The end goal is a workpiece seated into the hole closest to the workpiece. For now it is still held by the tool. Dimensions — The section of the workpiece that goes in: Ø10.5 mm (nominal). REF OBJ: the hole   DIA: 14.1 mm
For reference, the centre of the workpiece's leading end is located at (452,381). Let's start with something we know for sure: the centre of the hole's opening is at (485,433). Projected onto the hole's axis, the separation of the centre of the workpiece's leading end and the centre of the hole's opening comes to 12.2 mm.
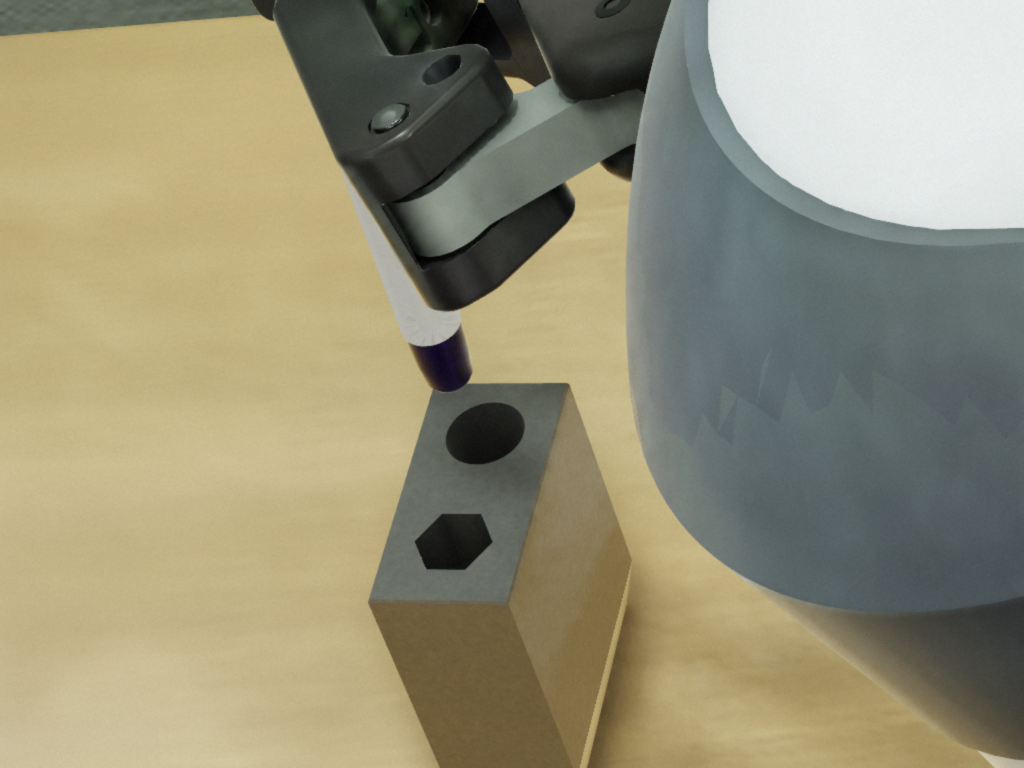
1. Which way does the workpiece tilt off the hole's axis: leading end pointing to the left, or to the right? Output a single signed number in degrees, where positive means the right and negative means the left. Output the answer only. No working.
-1
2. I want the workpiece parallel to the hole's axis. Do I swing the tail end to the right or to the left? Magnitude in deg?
1° left
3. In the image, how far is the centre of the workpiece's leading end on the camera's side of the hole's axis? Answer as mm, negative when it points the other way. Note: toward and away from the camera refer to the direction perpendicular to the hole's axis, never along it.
-2.2
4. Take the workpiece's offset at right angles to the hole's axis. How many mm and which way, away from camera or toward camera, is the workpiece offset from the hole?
2.2 mm away from the camera.
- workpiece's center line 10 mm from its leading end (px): (437,341)
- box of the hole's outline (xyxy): [445, 402, 524, 464]
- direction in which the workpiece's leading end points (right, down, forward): [0.23, 0.68, 0.70]
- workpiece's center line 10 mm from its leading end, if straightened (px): (436,342)
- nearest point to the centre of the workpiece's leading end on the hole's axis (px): (466,385)
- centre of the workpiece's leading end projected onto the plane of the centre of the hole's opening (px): (470,429)
